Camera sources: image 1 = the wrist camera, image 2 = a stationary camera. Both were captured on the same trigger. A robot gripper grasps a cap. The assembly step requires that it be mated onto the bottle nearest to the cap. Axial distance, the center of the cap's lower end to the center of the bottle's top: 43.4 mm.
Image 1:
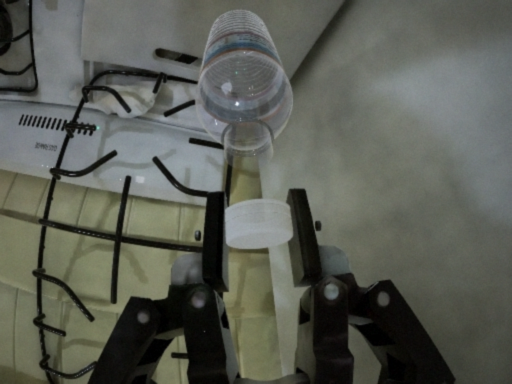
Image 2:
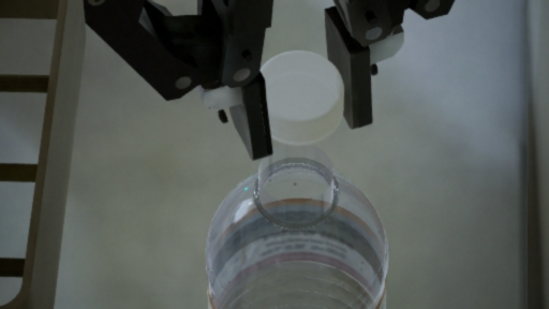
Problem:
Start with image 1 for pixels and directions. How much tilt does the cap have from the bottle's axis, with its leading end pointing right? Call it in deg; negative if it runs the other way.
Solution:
-0.3

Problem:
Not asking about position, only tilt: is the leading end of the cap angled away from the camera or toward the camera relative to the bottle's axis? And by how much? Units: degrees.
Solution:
5.1° toward

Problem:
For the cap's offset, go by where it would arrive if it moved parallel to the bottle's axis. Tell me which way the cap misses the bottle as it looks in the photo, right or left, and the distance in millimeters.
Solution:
Right, 0.8 millimeters

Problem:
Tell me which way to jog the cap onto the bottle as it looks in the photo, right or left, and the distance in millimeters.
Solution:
Left, 0.8 millimeters
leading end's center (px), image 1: (256, 213)
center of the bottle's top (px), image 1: (247, 140)
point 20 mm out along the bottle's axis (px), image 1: (250, 169)
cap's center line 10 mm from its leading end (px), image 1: (258, 236)
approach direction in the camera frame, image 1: [-0.09, -0.84, 0.53]
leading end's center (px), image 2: (297, 107)
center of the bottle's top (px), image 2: (296, 190)
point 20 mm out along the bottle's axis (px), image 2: (295, 153)
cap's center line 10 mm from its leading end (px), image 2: (299, 89)
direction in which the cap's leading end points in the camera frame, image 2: [-0.03, 0.54, 0.84]
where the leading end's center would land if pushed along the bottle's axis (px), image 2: (298, 189)
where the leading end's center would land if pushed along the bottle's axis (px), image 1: (249, 139)
